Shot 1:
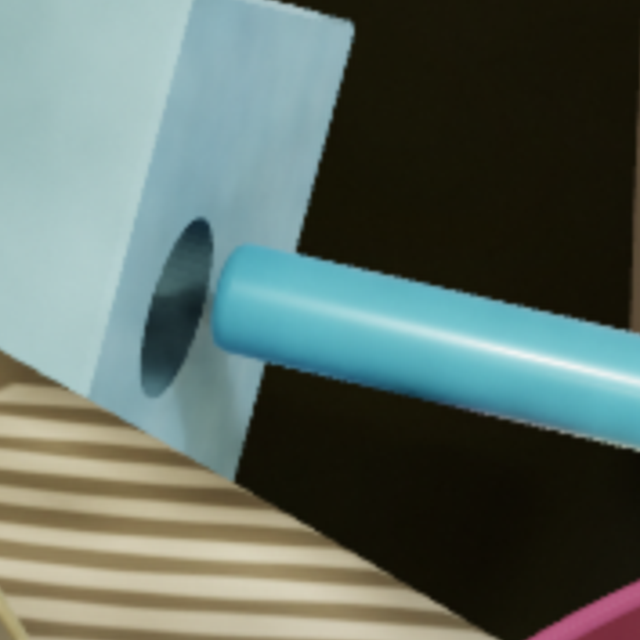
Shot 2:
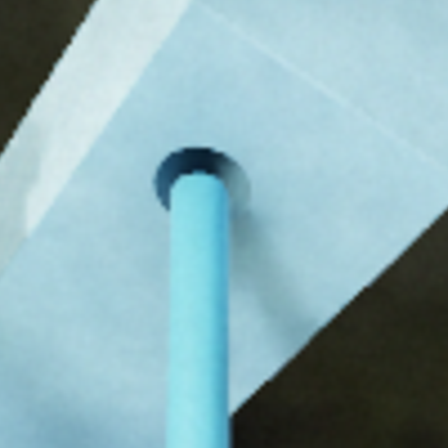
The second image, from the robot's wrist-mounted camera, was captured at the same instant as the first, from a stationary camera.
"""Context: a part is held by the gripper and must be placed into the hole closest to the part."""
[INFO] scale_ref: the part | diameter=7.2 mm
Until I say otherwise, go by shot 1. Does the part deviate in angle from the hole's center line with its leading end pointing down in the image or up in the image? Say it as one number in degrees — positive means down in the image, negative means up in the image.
3.0

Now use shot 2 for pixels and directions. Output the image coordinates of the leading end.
(200, 192)

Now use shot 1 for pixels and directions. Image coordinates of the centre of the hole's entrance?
(177, 308)

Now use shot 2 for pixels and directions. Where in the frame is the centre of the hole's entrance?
(202, 188)

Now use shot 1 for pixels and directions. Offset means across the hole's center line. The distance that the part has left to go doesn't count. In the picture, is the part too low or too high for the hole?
It's too high in the picture.

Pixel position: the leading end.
(221, 293)

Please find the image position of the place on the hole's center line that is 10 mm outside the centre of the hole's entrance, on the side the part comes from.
(321, 350)

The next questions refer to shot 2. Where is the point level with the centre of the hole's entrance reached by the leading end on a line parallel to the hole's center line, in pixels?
(202, 173)

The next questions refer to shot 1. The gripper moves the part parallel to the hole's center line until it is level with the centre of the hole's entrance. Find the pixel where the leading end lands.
(178, 281)

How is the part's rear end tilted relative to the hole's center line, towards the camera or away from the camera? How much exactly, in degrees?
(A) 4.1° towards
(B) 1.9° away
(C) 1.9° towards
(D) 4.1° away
D

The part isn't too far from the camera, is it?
No, it isn't.

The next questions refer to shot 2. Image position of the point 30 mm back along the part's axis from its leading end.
(198, 396)

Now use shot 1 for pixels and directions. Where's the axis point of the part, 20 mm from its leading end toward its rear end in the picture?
(523, 364)

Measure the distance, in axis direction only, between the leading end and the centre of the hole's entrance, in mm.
2.9 mm

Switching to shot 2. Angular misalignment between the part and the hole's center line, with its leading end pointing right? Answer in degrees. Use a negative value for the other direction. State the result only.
-5.1

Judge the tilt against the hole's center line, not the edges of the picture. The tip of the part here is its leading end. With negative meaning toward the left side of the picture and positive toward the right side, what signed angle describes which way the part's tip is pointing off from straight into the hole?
-5.1°
